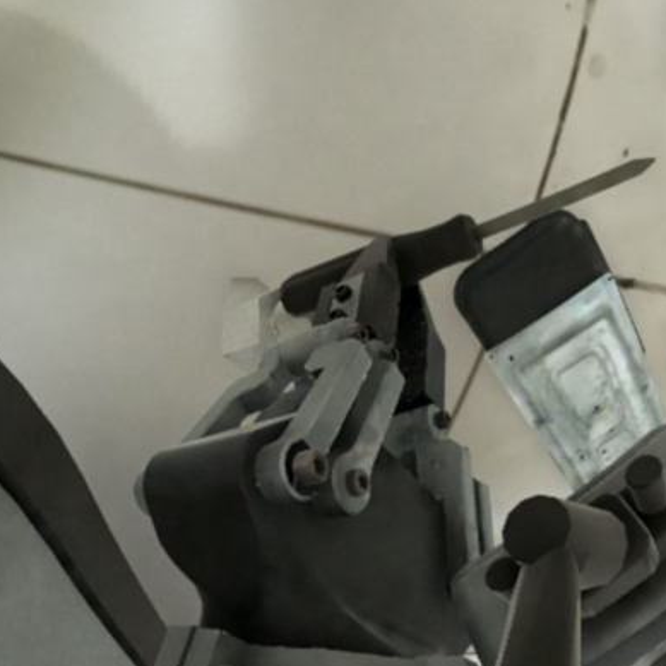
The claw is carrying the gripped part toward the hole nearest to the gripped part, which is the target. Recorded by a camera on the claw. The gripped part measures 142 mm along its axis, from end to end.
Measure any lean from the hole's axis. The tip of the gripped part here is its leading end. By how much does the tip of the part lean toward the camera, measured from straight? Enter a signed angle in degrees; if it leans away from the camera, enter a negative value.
10°
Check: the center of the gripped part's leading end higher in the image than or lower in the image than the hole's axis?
Higher
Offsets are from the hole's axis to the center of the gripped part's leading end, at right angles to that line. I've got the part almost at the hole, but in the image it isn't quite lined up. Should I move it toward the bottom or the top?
bottom
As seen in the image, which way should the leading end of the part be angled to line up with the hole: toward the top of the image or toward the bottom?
bottom
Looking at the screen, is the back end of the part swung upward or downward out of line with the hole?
downward
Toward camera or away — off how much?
2.8 mm away from the camera.
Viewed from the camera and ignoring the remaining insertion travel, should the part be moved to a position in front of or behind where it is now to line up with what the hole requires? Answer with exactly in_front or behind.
in_front
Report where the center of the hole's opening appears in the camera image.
[291, 324]
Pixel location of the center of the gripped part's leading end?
[291, 299]
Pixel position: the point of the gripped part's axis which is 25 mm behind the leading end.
[340, 282]
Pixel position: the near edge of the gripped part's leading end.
[278, 304]
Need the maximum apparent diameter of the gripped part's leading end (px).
41
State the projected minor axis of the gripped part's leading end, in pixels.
26
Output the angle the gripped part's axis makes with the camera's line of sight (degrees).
50
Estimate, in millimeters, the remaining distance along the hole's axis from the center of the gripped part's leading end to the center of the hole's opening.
2.4 mm
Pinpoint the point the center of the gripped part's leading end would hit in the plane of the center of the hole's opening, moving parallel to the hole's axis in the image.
[287, 300]
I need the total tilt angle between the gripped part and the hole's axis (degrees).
10
